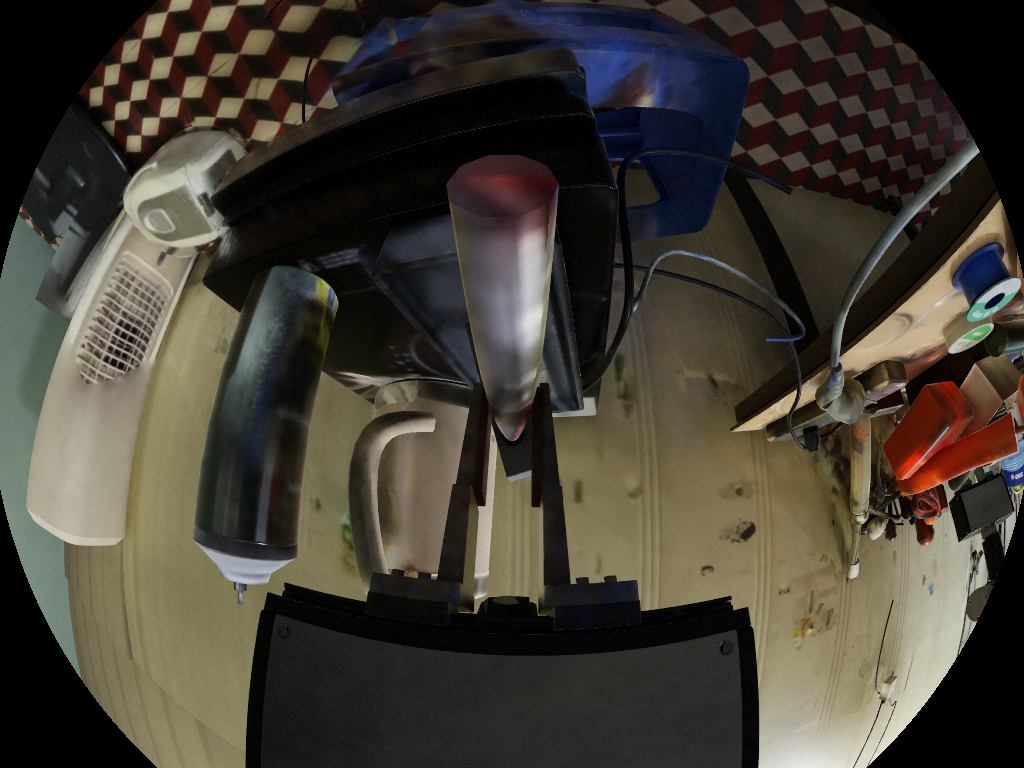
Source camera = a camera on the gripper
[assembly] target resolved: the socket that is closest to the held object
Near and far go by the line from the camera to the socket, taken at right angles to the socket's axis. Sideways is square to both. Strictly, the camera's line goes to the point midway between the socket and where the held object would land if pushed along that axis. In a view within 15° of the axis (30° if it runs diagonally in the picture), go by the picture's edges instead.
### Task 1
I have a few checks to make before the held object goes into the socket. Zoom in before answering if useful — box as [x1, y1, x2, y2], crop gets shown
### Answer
[440, 390, 540, 490]
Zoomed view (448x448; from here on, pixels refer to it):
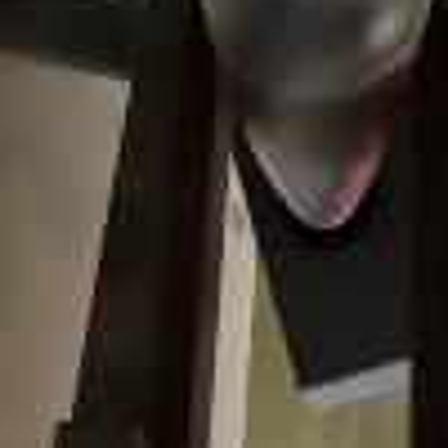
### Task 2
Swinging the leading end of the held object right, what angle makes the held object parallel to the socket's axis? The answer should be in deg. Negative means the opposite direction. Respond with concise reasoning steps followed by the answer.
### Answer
Leading end at [323, 195]
50 mm back along its center line: [317, 46]
If it were straight, that would be at [248, 61]
The difference has a component of 67.5 px right
At about 11.34 px/mm, that's 67.5 / 11.34 = 6.0 mm
Its tail end leans asin(6.0 / 50) = 7° that way, so its leading end points left
Final answer: 7
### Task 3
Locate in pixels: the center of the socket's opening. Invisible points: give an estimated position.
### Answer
[326, 197]
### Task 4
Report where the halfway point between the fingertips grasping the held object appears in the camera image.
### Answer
[321, 30]
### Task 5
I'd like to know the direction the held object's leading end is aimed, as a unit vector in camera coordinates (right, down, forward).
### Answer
[0.01, 0.39, 0.92]
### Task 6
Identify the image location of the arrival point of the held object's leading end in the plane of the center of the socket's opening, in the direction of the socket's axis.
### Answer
[326, 201]
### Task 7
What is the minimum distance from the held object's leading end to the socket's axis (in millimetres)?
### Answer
0.5
